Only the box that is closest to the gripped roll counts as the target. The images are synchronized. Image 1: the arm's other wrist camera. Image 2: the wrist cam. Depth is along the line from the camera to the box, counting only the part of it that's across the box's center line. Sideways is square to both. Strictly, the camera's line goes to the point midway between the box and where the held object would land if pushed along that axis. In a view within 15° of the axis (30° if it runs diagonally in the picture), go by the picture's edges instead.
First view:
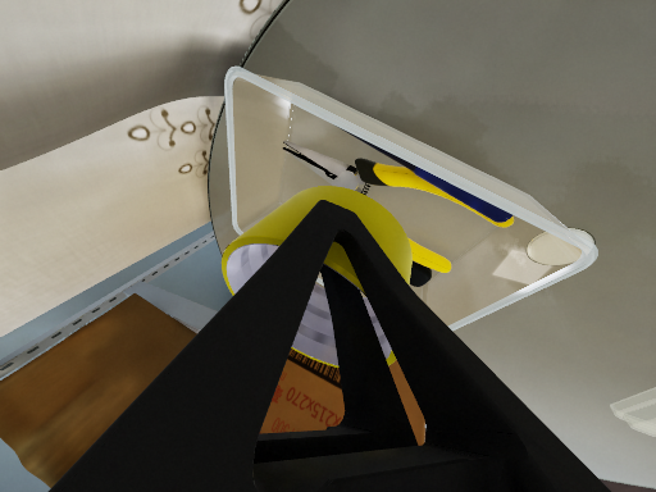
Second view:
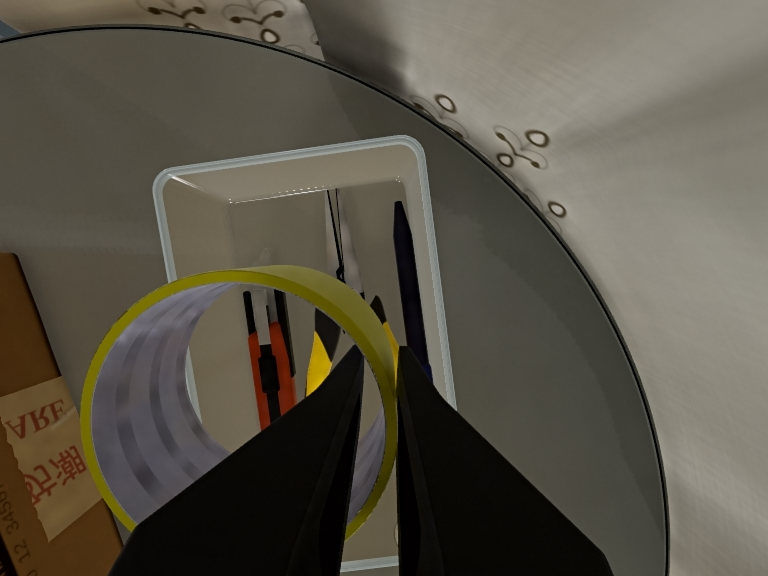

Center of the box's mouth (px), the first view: (346, 239)
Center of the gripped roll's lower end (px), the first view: (337, 253)
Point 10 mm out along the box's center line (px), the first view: (340, 249)
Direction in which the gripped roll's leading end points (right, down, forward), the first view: [0.40, -0.58, 0.72]
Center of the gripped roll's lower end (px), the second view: (285, 374)
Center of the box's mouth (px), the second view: (316, 370)
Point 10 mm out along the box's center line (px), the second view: (310, 378)
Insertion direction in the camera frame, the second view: [0.01, -0.07, 1.00]
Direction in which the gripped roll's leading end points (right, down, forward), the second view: [0.01, -0.09, 1.00]
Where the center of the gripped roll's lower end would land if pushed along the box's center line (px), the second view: (287, 372)
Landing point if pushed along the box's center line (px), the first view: (338, 251)
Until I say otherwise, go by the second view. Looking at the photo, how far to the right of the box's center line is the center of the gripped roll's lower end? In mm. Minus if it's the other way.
-11
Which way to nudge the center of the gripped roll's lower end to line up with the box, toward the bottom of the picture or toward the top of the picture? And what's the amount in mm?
1 mm up
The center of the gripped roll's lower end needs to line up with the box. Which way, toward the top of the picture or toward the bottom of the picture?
Up
